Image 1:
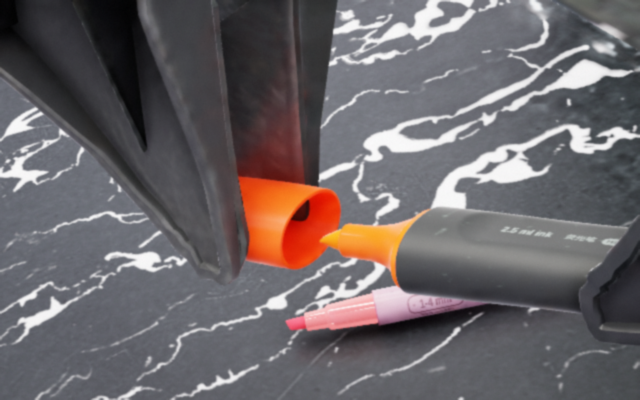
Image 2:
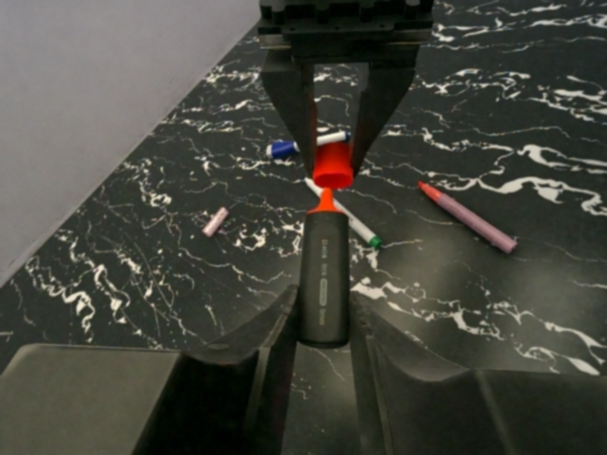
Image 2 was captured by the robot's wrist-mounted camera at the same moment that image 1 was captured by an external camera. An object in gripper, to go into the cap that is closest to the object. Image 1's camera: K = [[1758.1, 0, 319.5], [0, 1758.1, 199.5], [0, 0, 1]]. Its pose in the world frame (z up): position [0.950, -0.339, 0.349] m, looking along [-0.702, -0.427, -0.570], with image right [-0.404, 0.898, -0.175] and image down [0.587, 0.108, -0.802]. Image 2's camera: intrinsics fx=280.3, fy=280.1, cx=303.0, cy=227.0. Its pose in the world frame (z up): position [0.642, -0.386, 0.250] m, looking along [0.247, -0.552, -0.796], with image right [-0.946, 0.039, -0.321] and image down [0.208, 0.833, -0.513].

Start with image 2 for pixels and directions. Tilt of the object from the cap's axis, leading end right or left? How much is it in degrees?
0°

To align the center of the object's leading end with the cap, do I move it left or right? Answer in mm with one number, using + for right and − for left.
4

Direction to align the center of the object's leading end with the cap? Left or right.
Right

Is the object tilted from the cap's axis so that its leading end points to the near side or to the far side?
Far side

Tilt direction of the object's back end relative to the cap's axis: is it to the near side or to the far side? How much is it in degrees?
3° to the near side
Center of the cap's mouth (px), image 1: (311, 228)
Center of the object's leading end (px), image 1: (323, 237)
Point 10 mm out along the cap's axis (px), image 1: (347, 235)
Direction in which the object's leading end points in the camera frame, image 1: [-0.84, -0.09, 0.54]
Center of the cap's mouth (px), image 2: (332, 181)
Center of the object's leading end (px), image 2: (327, 187)
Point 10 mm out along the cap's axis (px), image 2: (332, 192)
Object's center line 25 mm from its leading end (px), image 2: (326, 216)
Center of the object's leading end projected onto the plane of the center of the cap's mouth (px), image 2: (327, 181)
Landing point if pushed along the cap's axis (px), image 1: (303, 234)

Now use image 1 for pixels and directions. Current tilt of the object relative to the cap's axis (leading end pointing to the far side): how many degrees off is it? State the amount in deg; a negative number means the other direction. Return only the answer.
1
